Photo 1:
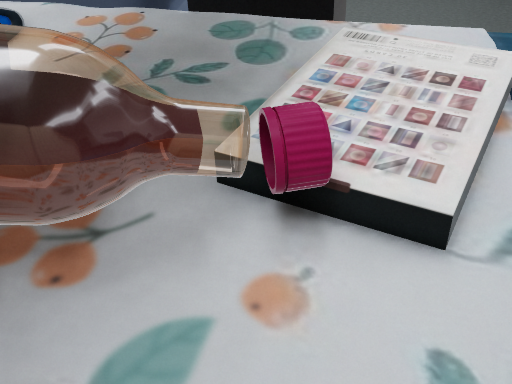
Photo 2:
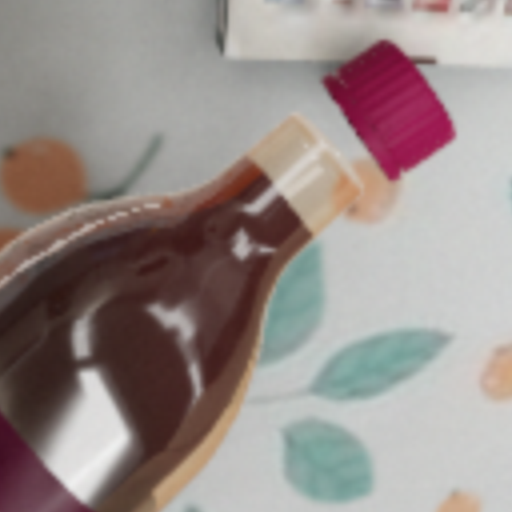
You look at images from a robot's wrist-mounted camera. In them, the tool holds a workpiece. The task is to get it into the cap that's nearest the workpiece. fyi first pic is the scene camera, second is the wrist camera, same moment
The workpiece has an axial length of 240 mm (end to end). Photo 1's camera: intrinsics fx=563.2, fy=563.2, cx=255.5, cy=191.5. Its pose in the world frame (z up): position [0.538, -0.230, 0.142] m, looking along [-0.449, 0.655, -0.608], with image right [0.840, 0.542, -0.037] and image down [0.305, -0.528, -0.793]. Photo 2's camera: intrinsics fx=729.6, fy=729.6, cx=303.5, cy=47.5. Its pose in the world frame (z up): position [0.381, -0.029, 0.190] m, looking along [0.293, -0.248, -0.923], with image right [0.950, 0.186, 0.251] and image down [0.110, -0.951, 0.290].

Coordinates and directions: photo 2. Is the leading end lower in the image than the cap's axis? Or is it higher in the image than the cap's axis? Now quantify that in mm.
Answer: lower, 0.2 mm

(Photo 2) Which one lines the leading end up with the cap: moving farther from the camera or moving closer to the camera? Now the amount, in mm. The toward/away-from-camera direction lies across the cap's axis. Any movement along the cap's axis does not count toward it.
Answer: farther, 4.8 mm

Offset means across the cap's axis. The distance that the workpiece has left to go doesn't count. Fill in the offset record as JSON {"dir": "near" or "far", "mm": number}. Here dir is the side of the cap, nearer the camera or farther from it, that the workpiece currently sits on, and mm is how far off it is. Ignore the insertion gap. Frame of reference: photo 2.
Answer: {"dir": "near", "mm": 4.8}

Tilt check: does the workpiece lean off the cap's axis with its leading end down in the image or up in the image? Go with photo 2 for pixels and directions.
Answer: up

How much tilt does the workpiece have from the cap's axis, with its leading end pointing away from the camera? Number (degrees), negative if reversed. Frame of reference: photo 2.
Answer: 13

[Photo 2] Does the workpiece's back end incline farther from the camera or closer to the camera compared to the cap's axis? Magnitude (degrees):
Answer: closer, 13°
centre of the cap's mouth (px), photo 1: (267,151)
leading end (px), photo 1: (241,141)
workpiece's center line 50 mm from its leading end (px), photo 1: (92,131)
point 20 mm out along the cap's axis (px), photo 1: (211,160)
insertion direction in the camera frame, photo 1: [0.98, -0.16, 0.12]
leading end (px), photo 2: (327,152)
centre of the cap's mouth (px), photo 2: (356,130)
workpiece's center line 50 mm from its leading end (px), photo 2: (164,303)
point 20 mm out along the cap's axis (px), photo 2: (289,178)
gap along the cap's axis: 8.6 mm
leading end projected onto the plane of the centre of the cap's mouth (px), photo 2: (356,131)
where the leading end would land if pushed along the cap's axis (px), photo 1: (265,137)
